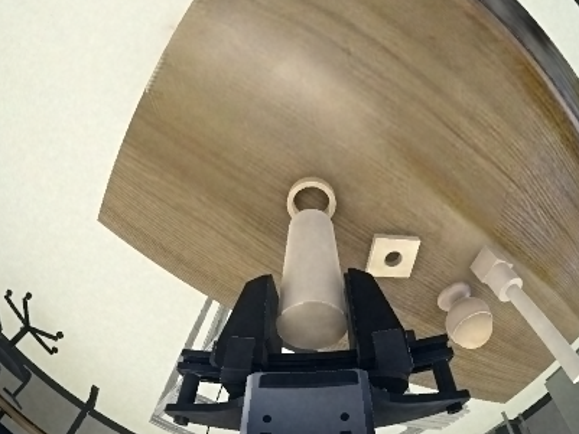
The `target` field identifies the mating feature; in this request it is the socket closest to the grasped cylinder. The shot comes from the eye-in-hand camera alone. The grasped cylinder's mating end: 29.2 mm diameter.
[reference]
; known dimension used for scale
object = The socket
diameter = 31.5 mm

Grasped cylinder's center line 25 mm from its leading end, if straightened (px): (310, 247)
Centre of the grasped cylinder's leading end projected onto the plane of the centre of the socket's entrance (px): (311, 200)
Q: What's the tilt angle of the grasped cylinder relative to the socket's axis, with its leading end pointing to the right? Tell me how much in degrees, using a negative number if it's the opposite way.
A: -1
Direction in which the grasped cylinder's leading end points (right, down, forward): [0.05, -0.28, 0.96]
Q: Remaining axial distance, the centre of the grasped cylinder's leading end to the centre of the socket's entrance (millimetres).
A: Can't tell exactly from this far: roughly 41 to 67 mm. A closer look would help.
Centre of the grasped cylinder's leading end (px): (311, 228)
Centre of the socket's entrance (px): (311, 205)
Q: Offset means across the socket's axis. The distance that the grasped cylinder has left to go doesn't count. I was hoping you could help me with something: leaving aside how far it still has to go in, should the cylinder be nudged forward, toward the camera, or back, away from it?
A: back
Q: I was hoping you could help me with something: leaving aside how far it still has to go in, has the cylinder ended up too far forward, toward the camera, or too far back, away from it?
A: forward
